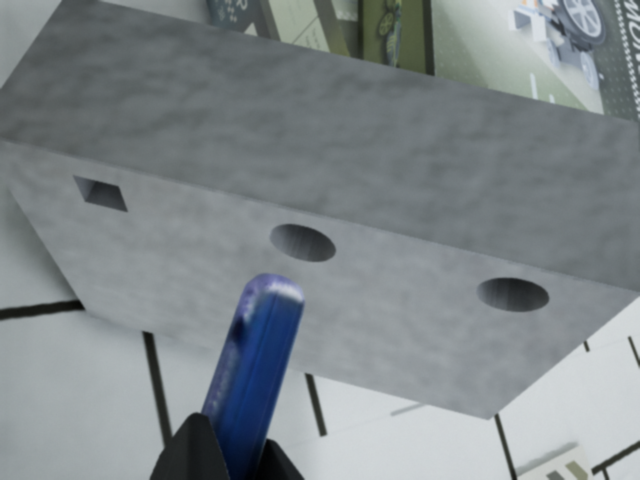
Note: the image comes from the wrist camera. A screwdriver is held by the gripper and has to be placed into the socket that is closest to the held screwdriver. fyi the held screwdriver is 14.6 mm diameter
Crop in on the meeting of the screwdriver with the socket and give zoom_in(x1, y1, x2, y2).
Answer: zoom_in(110, 130, 460, 480)
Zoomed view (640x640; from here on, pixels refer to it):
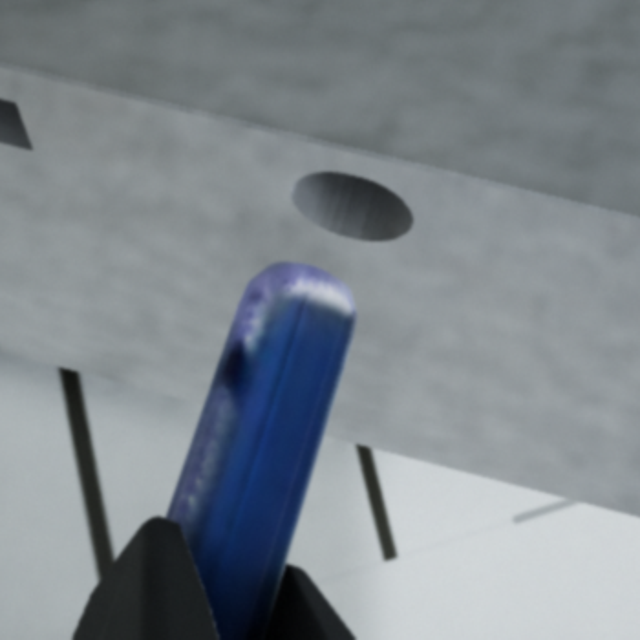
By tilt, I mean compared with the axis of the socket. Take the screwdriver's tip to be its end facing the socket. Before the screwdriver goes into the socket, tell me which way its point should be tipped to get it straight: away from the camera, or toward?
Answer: Away
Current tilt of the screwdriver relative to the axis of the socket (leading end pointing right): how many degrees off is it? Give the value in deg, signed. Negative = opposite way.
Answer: 1
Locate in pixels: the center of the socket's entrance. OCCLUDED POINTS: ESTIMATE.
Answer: x=351, y=208
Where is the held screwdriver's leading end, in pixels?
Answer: x=311, y=273
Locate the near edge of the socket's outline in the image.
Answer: x=361, y=177
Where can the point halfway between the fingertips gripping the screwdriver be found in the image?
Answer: x=200, y=578
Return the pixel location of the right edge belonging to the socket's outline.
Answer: x=412, y=226
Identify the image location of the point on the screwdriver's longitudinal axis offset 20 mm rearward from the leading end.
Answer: x=262, y=427
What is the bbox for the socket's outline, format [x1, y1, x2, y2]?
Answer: [290, 172, 413, 241]
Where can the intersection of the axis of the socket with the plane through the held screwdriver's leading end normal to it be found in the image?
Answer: x=330, y=279
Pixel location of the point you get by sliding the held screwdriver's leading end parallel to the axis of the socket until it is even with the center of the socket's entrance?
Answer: x=333, y=202
